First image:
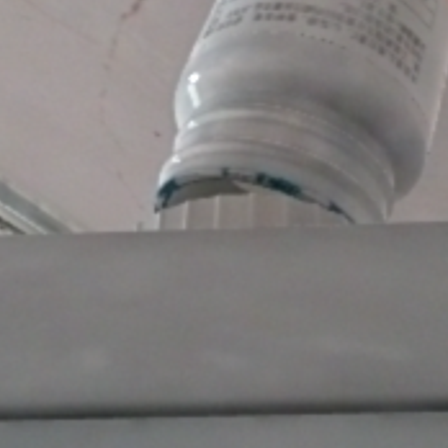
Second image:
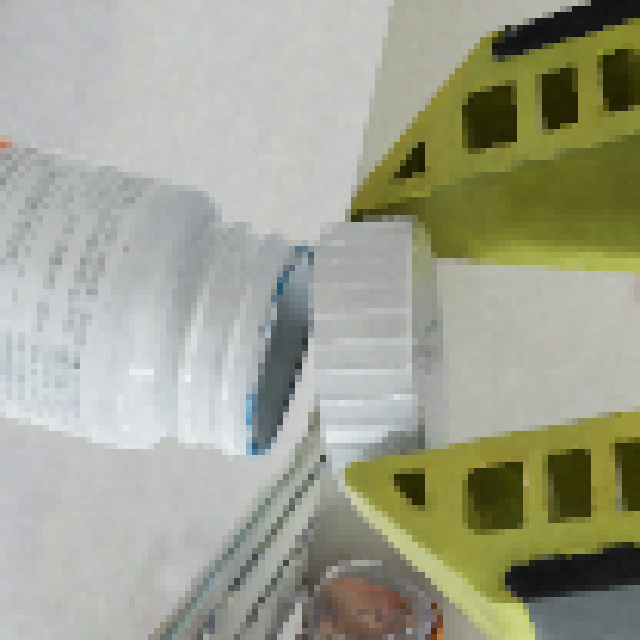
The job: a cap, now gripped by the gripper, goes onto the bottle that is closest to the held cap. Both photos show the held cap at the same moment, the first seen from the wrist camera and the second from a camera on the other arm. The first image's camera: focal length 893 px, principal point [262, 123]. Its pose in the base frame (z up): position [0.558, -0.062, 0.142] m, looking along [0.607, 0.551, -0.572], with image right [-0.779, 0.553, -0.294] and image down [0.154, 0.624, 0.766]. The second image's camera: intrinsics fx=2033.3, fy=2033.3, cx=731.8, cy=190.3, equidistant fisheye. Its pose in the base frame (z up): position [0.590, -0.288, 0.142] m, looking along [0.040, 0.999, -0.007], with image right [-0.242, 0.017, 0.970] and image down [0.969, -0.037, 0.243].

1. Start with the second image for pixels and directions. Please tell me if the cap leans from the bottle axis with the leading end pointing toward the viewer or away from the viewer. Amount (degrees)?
0°
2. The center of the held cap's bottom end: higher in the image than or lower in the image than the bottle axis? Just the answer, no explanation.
higher
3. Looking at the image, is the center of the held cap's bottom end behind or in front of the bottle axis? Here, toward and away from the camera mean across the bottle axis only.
in front
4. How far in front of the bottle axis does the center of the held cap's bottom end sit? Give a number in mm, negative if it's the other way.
1
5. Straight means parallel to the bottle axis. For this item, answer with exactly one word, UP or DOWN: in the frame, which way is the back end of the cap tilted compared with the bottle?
UP
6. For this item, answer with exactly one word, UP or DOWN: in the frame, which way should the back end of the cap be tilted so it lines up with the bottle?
DOWN
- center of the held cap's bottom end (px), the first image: [249, 283]
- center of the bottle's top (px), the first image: [260, 241]
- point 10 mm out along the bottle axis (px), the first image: [240, 298]
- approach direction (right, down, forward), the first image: [0.29, -0.77, 0.57]
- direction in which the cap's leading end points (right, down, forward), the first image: [0.01, -0.71, 0.70]
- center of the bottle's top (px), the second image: [286, 351]
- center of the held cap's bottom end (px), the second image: [335, 356]
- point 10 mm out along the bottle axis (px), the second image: [346, 367]
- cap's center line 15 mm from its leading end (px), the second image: [429, 349]
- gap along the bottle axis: 8 mm
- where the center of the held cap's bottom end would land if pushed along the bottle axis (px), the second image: [287, 343]
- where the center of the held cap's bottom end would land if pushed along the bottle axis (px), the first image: [264, 238]
